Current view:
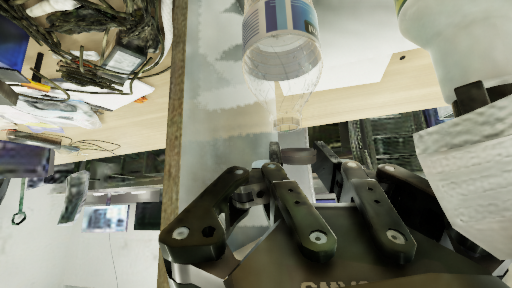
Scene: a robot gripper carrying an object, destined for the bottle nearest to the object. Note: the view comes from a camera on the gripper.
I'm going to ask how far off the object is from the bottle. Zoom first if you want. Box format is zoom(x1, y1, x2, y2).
zoom(230, 80, 330, 180)
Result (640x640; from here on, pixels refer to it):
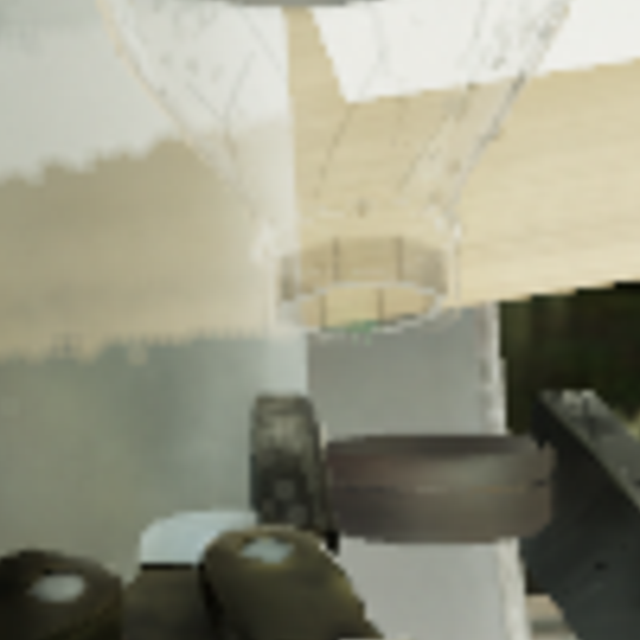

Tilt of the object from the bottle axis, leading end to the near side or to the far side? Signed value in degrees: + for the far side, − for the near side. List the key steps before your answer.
If it were straight, the object would be seen about 77° from end-on
It's seen about 96° from end-on
Its rear end leans 96 - 77 = 19° to the far side, so its leading end points to the near side
Answer: -19

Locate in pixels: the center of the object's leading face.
x=432, y=444

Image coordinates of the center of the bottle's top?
x=361, y=310

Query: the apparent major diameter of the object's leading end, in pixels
237 px

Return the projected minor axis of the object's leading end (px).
26 px

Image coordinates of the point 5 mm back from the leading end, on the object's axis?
x=432, y=488

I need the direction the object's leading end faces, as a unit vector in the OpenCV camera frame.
[-0.03, -1.00, -0.08]

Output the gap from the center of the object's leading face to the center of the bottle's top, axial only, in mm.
18.8 mm

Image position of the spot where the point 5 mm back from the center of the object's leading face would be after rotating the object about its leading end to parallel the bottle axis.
x=436, y=487
